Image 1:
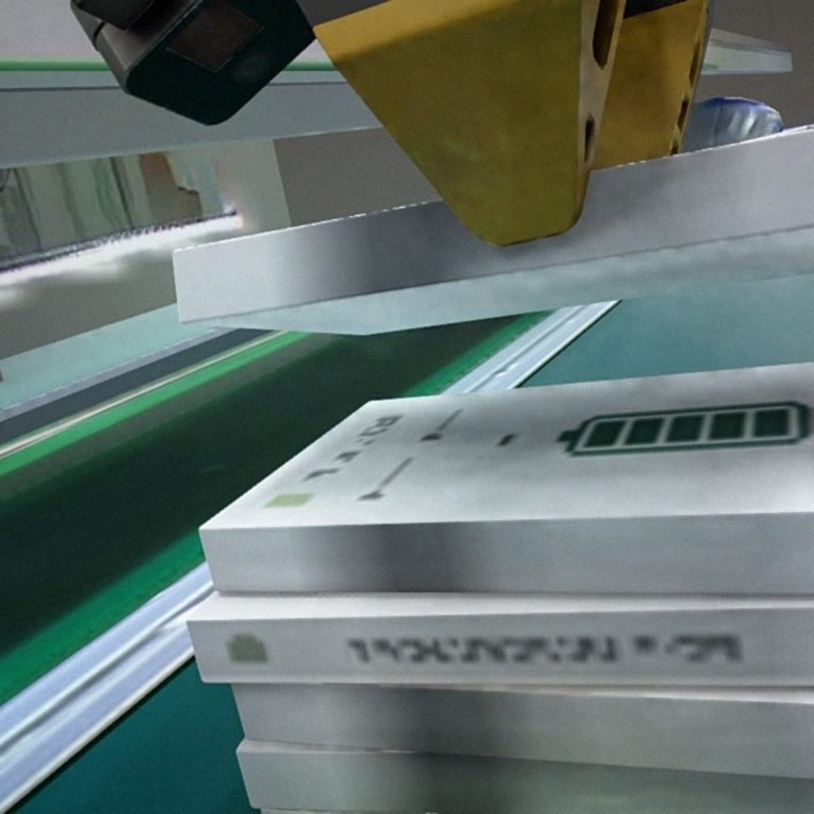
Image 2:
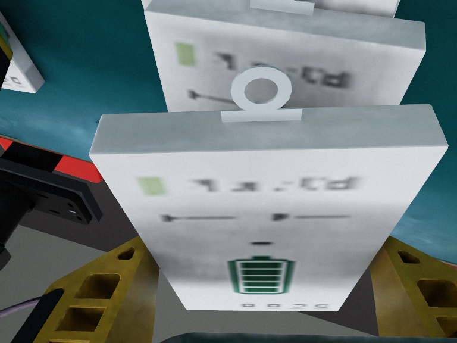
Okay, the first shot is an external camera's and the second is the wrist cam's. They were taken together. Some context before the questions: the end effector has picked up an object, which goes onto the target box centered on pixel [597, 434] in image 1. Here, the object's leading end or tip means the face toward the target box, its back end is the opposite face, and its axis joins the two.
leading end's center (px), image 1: [598, 286]
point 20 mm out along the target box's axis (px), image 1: [582, 331]
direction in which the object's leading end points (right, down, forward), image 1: [0.11, 0.99, 0.01]
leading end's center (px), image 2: [260, 231]
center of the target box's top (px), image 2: [263, 168]
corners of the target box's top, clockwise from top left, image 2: [140, 9], [429, 49], [326, 251], [193, 218]
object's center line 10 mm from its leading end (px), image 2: [261, 256]
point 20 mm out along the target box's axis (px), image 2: [251, 209]
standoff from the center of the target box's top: 27.0 mm
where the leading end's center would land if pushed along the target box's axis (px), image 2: [275, 175]
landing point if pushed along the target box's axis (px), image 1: [617, 423]
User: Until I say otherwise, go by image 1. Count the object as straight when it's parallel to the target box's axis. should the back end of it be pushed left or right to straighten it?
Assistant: left
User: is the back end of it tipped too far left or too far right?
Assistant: right
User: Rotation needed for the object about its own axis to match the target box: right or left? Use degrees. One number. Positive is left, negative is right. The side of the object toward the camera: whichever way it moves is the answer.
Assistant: 2
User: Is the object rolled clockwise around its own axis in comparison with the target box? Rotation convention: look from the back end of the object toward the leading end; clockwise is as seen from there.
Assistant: no
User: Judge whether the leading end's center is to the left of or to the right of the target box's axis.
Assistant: right
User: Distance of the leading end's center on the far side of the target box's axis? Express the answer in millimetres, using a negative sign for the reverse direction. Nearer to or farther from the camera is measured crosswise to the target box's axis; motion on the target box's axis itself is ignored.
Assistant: 4.6
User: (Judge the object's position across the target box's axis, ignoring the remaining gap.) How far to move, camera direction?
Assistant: 4.6 mm toward the camera.
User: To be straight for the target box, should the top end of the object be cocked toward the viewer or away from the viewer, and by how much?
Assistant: Toward the viewer, 14°
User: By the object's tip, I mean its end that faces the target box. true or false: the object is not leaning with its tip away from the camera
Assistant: true
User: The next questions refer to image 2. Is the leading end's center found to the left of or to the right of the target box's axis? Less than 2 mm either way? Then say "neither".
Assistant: right
